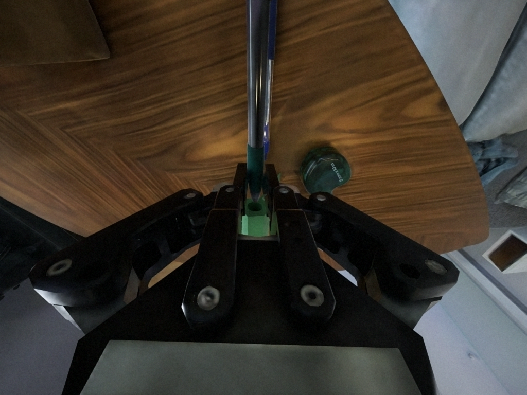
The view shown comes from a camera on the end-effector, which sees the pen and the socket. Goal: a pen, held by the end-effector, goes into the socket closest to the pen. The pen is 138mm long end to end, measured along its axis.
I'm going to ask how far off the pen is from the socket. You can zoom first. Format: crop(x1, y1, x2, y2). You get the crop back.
crop(200, 150, 300, 250)
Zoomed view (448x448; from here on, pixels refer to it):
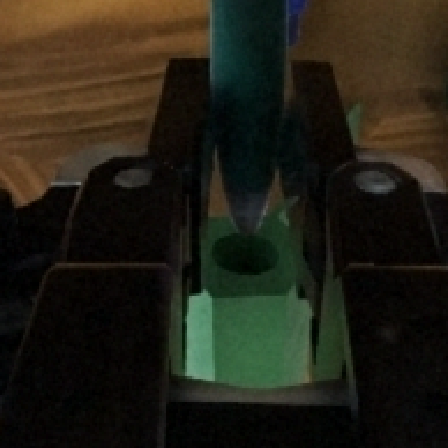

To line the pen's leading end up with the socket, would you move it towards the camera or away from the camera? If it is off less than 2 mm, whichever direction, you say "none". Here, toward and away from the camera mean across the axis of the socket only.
away

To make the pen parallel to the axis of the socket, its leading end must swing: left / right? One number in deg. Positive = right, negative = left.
1

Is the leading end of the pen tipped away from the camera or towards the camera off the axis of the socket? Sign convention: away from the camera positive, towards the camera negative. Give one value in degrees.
7

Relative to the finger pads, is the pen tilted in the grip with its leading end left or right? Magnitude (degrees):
1 degree right
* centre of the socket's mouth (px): (245, 253)
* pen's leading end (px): (245, 230)
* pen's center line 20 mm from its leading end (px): (248, 148)
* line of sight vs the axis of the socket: 48 degrees
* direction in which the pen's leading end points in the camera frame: [-0.05, 0.69, 0.72]
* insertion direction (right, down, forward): [-0.03, 0.77, 0.63]
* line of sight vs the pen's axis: 43 degrees

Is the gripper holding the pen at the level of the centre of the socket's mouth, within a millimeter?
no
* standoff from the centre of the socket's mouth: 9.8 mm
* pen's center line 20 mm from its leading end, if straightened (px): (246, 139)
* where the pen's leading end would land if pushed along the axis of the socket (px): (245, 269)
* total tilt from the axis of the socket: 7 degrees
